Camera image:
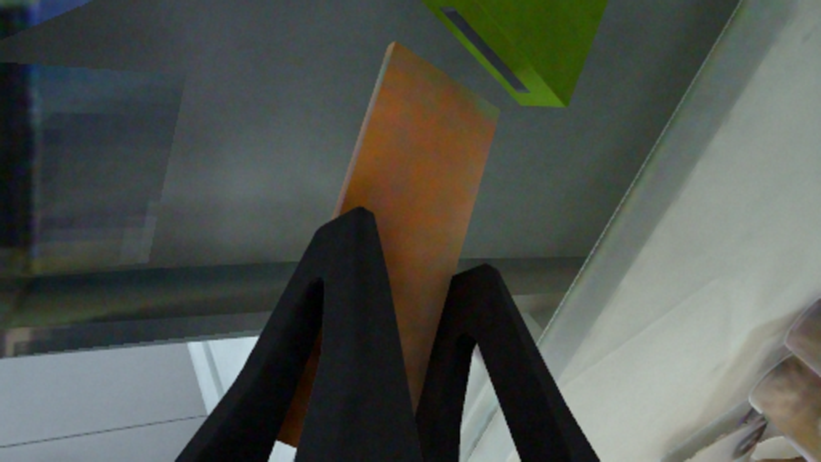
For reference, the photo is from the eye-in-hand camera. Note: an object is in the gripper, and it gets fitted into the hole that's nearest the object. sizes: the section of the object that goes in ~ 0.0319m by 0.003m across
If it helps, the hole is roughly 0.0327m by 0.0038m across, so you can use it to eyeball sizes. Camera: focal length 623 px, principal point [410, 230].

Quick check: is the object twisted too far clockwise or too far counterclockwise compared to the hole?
counterclockwise
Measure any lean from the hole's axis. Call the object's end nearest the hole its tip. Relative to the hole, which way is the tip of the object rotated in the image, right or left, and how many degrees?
Left, 5 degrees
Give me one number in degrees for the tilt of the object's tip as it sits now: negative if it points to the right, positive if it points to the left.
+5°
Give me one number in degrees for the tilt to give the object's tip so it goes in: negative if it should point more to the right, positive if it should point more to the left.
-5°
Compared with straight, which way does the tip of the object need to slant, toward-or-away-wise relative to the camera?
Toward the camera
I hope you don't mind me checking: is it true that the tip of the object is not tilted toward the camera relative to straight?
Yes
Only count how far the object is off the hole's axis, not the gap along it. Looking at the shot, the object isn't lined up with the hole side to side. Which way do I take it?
Right
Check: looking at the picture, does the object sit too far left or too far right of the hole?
Too far left
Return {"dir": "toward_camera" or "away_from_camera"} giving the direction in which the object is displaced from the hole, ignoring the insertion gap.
{"dir": "toward_camera"}
